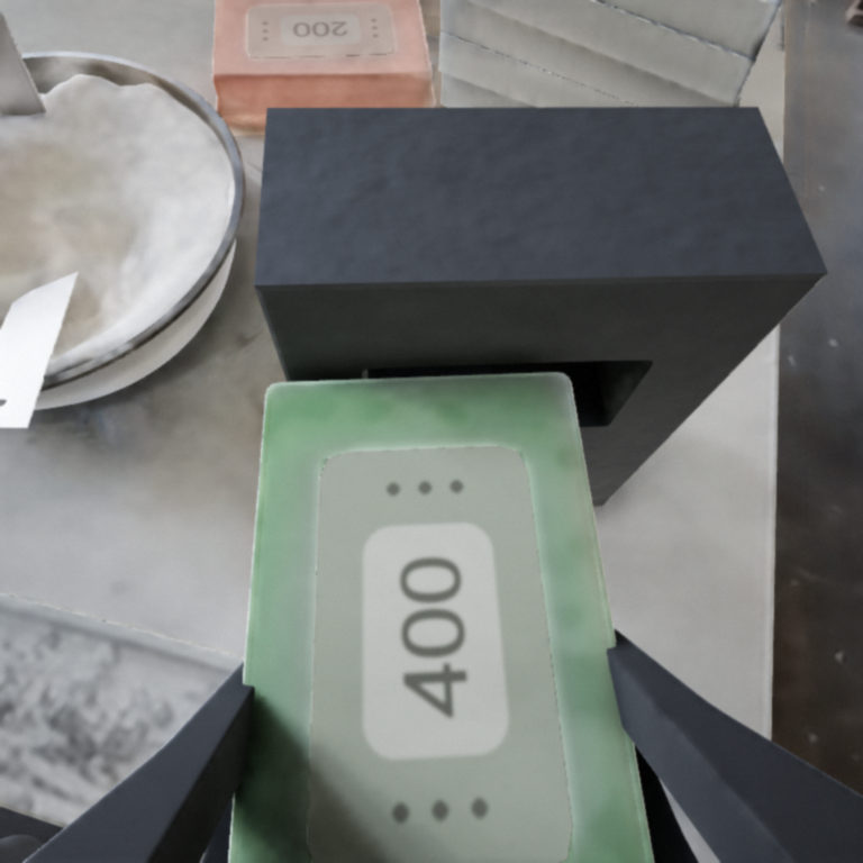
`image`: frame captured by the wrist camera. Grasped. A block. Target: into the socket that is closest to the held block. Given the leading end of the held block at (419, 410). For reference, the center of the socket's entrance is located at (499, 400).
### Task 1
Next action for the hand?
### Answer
Twist the block 2 deg clockwise, as seen from its tail end. Shift the block 17.6 mm right and 7.6 mm farther from the camera. Then guide it straight in.
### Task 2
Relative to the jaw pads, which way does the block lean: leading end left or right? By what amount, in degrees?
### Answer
0 deg
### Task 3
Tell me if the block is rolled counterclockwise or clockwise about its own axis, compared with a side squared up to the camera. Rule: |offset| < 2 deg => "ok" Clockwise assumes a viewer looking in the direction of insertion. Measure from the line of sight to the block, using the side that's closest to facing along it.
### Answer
ok
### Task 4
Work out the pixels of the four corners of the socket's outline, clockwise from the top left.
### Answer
(361, 368), (656, 359), (608, 426), (368, 435)
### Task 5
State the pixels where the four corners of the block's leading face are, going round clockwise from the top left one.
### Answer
(265, 379), (570, 368), (543, 435), (295, 445)
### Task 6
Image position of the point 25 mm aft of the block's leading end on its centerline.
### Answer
(424, 524)
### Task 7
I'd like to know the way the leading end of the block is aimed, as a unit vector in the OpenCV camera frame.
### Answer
[-0.05, -0.90, 0.44]
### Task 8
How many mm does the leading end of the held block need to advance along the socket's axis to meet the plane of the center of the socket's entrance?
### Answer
4.4 mm
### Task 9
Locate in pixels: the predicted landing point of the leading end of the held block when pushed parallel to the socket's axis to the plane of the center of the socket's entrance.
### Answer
(418, 392)
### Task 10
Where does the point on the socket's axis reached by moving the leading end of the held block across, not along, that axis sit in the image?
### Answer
(502, 418)
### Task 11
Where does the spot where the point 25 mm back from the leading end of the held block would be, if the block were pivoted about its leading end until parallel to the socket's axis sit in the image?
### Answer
(426, 525)
